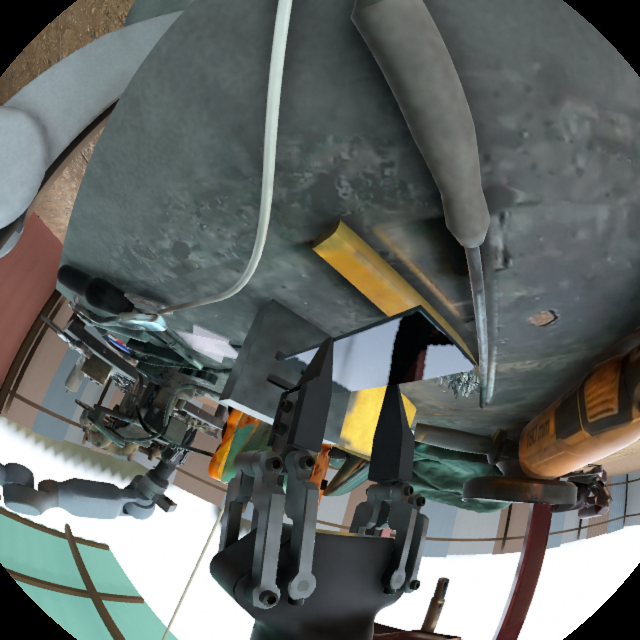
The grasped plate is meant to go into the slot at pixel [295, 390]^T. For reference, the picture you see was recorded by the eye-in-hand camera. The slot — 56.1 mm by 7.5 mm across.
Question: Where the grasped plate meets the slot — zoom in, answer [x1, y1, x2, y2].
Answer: [160, 180, 530, 550]
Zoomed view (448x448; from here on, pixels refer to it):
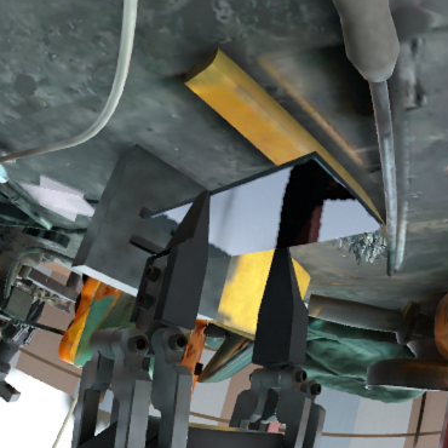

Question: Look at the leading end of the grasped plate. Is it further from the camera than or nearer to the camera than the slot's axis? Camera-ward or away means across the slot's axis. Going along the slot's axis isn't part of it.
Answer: Nearer

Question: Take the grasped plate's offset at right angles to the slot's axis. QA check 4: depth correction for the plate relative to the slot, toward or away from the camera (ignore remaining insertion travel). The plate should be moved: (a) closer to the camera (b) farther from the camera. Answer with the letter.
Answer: b

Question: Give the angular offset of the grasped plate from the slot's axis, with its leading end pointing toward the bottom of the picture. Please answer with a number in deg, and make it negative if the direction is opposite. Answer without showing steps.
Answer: -1

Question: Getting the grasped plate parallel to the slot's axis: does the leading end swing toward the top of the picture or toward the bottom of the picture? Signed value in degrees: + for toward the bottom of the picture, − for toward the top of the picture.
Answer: +1

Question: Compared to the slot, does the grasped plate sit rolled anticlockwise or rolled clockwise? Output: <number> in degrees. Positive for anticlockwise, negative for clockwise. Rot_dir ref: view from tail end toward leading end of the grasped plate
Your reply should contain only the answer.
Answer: -2

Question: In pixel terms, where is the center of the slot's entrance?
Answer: (164, 254)

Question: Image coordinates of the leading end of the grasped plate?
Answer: (179, 238)

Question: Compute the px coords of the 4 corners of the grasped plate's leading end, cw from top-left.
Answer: (144, 215), (212, 254), (210, 258), (143, 219)

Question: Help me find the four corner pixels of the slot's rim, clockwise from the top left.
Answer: (132, 232), (196, 264), (194, 274), (128, 242)

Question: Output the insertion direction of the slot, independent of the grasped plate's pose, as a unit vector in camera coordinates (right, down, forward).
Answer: [-0.59, 0.30, 0.76]

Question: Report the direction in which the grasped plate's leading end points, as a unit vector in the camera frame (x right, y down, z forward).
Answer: [-0.59, 0.28, 0.75]

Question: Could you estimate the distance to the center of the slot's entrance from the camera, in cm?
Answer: 23.5 cm

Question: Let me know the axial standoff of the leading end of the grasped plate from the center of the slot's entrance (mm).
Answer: 40.0

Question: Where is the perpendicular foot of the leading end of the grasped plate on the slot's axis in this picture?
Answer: (199, 248)
